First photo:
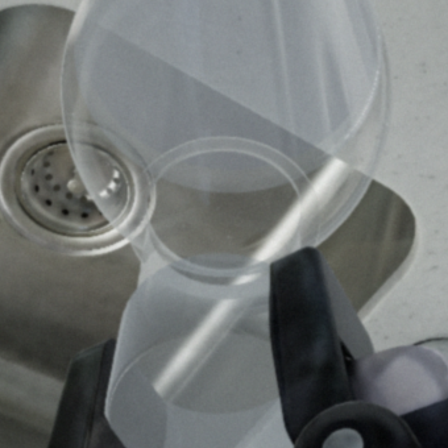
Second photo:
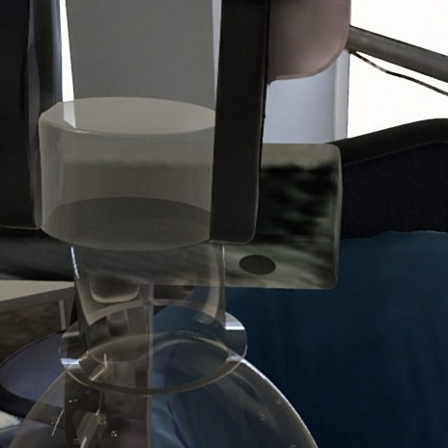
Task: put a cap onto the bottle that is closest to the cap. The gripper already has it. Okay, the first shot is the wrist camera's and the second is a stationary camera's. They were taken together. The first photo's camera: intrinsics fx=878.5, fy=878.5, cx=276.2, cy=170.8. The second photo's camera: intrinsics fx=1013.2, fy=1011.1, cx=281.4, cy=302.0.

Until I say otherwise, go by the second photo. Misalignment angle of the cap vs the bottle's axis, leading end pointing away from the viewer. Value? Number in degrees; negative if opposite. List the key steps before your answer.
If it were straight, the cap would be seen about 69° from end-on
It's seen about 73° from end-on
Its tail end leans 73 - 69 = 4° away from the viewer, so its leading end points toward the viewer
Answer: -4

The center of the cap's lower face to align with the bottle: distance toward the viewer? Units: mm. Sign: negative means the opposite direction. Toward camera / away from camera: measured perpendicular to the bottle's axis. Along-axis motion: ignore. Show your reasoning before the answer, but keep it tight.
The second photo: leading end at (131, 221), bottle at (153, 337)
The first photo: leading end at (219, 337), bottle at (223, 226)
Let g be the gap along the axis, d the offset away from the second photo's camera, and s the offset to the right in the second photo
s ≈ -2.4 mm
In the second photo it looks 19.2 mm out along the axis: 0.88 g + 0.47 d = 19.2
In the first photo it looks 16.6 mm out along the axis: 0.58 g - 0.63 d - 0.51 s = 16.6
Solving: g = 23.4 mm, d = -2.9 mm
Answer: -2.9

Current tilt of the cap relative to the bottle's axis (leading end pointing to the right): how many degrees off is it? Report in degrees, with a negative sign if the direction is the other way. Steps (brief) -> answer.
Leading end at (131, 221)
10 mm back along its center line: (131, 162)
If it were straight, that would be at (127, 163)
The difference has a component of 4.3 px to the right
At about 6.31 px/mm, that's 4.3 / 6.31 = 0.7 mm
Its tail end leans asin(0.7 / 10) = 4° that way, so its leading end points to the left
Answer: -4
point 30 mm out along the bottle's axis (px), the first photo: (219, 350)
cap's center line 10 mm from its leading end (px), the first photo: (218, 381)
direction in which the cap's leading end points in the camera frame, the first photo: [-0.04, -0.44, 0.90]
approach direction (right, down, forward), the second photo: [0.00, 0.90, 0.44]
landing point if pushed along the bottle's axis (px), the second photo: (140, 345)
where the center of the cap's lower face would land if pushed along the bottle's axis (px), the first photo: (222, 244)
